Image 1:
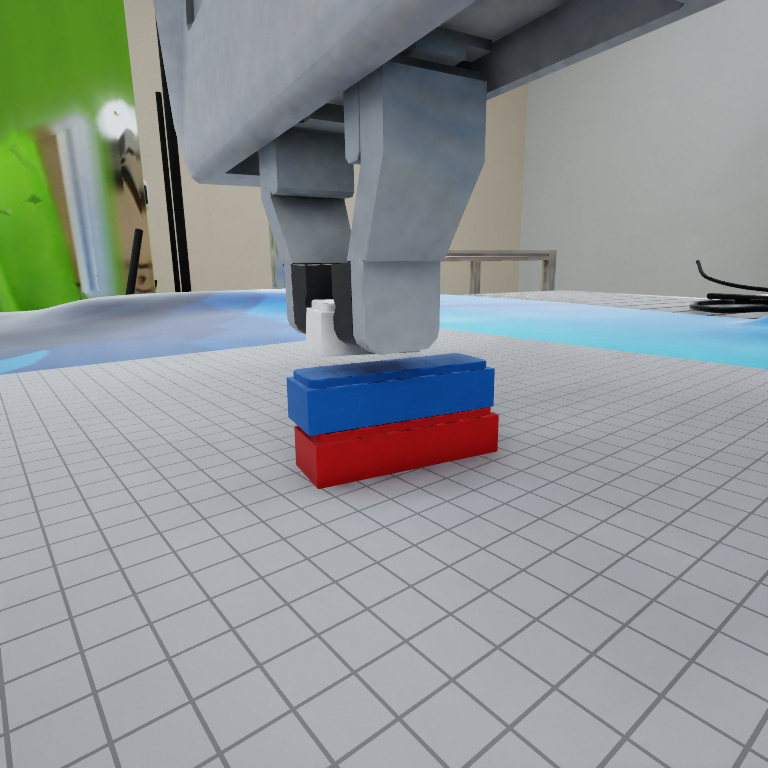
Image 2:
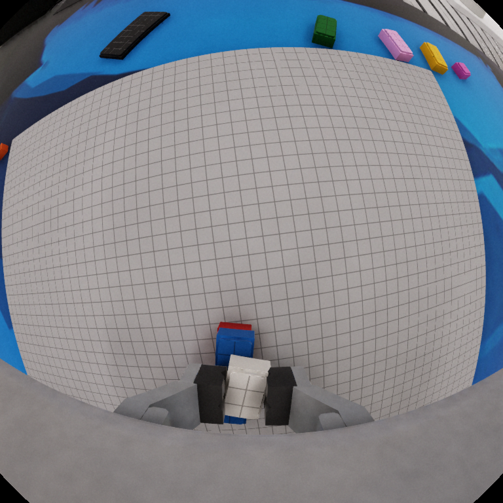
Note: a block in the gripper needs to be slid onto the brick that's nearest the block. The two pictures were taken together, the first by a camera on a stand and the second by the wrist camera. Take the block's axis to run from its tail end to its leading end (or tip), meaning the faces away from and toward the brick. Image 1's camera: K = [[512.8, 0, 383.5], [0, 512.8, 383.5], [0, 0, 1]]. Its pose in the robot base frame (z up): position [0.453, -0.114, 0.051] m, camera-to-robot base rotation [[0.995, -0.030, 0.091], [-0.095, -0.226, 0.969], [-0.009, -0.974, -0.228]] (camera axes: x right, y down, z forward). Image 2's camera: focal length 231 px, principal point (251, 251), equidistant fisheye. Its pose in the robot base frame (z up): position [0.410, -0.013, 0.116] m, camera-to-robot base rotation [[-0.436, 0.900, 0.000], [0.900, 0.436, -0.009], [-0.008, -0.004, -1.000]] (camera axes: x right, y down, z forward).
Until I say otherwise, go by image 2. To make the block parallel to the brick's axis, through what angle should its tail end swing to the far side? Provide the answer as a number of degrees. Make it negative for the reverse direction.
-1
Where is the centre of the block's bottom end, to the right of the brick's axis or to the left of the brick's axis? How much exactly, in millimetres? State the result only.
5.4 mm right
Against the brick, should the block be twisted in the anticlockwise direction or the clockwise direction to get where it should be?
anticlockwise
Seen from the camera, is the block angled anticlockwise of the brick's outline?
No
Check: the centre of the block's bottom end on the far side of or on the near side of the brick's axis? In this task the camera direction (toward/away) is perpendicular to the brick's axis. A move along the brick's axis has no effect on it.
near side
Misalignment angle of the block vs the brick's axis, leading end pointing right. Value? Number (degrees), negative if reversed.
0
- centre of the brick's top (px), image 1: (393, 364)
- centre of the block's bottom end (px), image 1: (362, 349)
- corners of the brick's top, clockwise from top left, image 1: (290, 368), (457, 351), (490, 360), (309, 380)
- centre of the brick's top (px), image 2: (231, 387)
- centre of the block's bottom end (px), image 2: (245, 381)
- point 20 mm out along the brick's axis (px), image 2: (227, 415)
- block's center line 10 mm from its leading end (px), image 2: (244, 395)
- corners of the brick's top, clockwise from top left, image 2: (217, 338), (252, 342), (244, 425), (214, 422)
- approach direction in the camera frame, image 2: [0.01, 0.00, 1.00]
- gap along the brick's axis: 3.2 mm
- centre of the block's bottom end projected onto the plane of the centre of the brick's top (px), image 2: (245, 377)
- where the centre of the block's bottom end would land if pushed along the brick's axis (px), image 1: (362, 362)
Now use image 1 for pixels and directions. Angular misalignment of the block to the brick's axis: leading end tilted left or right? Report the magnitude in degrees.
1 deg left
